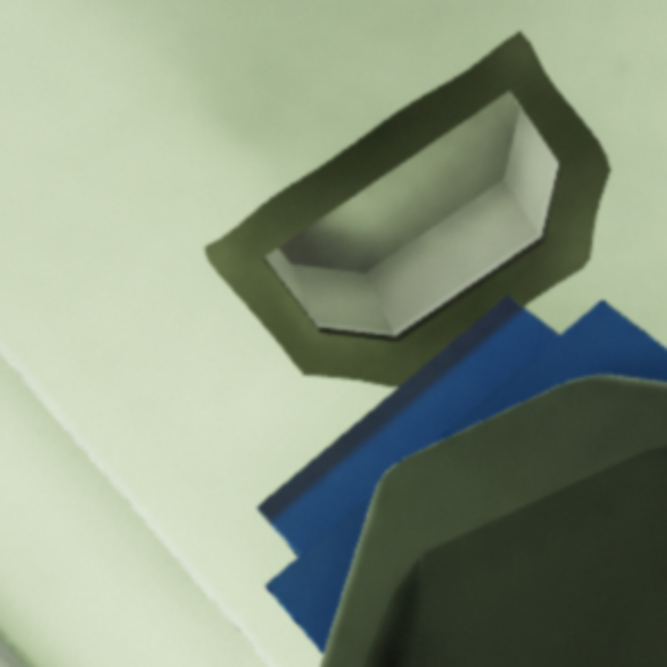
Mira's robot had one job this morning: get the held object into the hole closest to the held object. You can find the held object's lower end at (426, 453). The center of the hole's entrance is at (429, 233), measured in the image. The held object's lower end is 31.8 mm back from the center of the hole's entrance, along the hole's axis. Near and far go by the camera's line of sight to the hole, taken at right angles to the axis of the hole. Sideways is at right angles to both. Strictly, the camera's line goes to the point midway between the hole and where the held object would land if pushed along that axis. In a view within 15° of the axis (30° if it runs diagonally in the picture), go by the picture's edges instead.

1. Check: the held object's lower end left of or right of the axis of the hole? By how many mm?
6 mm left
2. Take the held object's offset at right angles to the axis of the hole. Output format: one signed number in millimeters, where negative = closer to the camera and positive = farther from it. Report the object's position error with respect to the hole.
-3
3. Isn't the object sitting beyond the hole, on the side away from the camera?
No
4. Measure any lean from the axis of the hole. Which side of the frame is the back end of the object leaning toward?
Right
